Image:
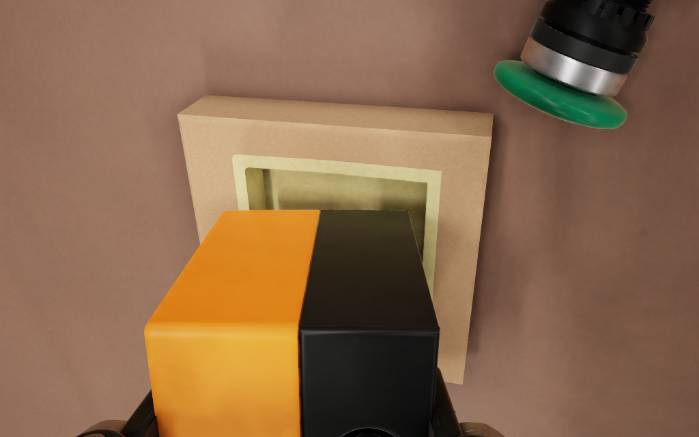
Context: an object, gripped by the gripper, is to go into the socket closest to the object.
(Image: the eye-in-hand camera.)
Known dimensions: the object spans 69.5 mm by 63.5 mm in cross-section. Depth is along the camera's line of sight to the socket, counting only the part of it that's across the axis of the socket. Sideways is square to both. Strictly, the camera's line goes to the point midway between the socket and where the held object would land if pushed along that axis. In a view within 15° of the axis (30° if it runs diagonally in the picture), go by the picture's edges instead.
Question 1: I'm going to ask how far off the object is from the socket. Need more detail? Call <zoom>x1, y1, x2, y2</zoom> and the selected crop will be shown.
<zoom>100, 7, 530, 437</zoom>
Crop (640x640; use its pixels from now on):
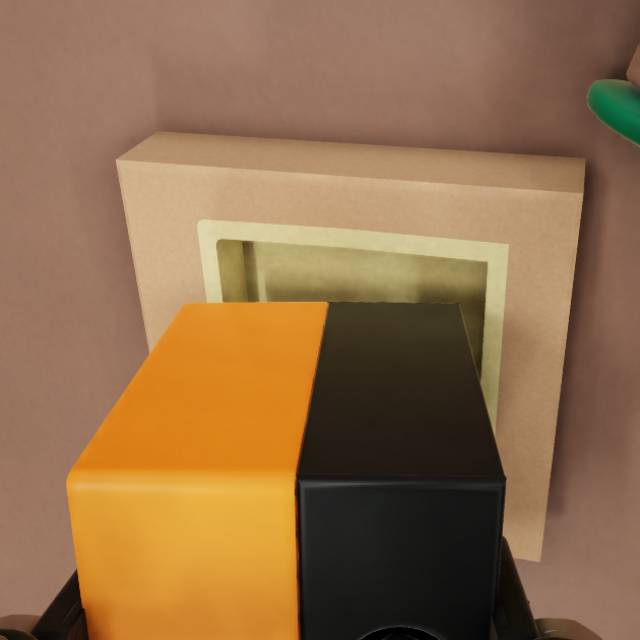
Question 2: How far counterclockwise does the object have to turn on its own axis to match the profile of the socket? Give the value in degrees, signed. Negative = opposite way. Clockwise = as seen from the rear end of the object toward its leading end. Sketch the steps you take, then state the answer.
Across its leading end, its midline runs from (194, 431) to (452, 435)
Matched to the socket, that would run from (194, 431) to (452, 434)
So it's rolled about 0°
Answer: 0
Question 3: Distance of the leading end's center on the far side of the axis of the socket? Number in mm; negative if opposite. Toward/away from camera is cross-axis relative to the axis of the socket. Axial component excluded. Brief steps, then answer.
Leading end at (323, 433), socket at (350, 375)
Gap along the axis ≈ 13.8 mm
Pushed straight in, it lands at (338, 400)
Its miss has a component of 27.8 px away from the camera
Scale that way ≈ 3.1 px/mm
Offset = 27.8 / 3.1 = 9.0 mm
Answer: 9.0
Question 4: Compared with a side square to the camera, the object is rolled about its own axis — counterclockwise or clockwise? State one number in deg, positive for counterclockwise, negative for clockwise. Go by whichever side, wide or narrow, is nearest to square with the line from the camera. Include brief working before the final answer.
Across its leading end, its midline runs from (194, 431) to (452, 435)
Square to the camera, that would run from (194, 415) to (451, 450)
So it's rolled about 8° counterclockwise
Answer: 8
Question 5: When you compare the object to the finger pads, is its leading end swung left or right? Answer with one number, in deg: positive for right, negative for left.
0
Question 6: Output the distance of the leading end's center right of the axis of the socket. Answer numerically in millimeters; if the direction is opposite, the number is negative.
-0.1
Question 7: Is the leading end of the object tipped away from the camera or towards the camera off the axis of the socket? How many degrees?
away, 14°
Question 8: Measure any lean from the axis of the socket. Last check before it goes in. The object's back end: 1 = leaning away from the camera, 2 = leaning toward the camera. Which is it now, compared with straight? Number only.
2
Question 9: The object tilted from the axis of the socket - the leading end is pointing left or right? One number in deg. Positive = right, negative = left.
-8
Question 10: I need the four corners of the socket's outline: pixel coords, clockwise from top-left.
(214, 235), (488, 260), (473, 502), (242, 466)
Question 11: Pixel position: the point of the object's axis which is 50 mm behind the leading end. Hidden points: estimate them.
(305, 559)
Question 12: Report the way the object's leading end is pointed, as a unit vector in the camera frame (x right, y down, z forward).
[0.01, -0.34, 0.94]
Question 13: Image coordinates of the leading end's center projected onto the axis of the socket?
(335, 407)
